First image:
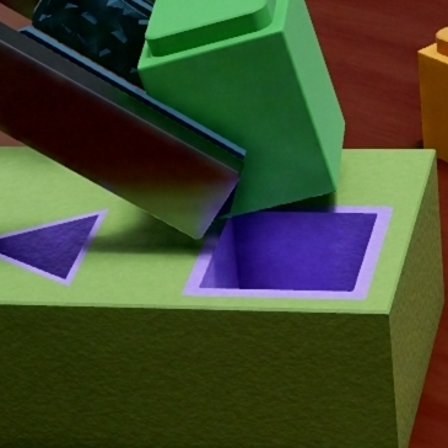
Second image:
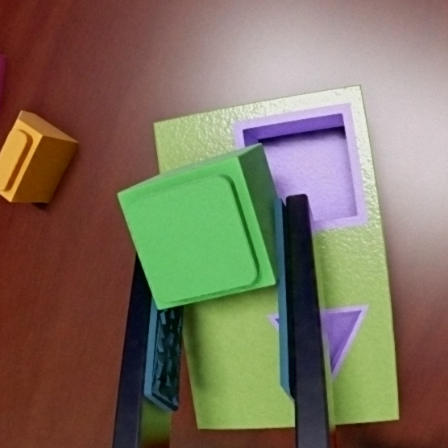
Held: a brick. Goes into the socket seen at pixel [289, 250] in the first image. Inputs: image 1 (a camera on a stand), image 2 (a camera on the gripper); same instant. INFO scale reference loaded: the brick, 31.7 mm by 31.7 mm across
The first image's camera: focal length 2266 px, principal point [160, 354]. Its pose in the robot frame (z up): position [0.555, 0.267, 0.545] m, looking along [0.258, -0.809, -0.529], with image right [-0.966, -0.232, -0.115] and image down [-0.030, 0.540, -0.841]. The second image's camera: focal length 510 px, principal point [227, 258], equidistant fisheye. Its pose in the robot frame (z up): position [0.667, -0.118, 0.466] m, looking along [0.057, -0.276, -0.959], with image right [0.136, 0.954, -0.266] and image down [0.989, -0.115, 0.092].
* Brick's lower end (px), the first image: [271, 173]
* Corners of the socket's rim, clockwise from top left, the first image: [231, 211], [378, 213], [353, 291], [198, 288]
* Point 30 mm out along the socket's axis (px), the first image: [277, 121]
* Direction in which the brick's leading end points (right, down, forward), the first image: [0.33, 0.81, 0.48]
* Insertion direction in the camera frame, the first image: [0.12, 0.84, 0.53]
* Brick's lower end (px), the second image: [227, 205]
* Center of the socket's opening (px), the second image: [299, 171]
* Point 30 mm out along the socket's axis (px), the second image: [284, 162]
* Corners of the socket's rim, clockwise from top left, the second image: [242, 129], [342, 112], [357, 215], [256, 228]
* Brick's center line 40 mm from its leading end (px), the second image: [193, 239]
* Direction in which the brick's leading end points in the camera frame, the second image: [0.21, -0.30, 0.93]
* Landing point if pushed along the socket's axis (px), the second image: [232, 205]
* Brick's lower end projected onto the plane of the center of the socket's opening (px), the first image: [274, 197]

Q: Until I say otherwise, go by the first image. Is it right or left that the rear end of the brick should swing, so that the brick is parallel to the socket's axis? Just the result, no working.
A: Right

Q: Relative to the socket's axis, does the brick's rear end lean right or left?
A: Left

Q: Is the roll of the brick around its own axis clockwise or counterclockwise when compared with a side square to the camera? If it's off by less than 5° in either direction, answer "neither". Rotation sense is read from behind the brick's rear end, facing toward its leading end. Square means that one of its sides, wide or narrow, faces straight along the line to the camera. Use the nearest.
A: Clockwise

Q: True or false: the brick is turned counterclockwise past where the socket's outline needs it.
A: True

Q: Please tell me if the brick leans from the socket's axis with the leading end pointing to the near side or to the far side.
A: Near side

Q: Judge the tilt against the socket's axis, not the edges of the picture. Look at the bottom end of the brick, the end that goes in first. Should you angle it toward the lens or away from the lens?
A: away

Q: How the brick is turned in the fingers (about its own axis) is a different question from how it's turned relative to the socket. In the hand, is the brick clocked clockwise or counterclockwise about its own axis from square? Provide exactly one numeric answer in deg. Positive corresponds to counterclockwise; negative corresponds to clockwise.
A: 6

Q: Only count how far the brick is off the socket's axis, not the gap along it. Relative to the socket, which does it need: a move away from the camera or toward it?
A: toward

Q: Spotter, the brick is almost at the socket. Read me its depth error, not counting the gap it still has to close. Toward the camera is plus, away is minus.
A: -23.9 mm

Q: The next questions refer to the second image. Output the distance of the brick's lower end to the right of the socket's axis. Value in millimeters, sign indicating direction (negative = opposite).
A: -21.4

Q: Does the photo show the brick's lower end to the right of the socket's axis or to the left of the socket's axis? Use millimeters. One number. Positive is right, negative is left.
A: -21.4
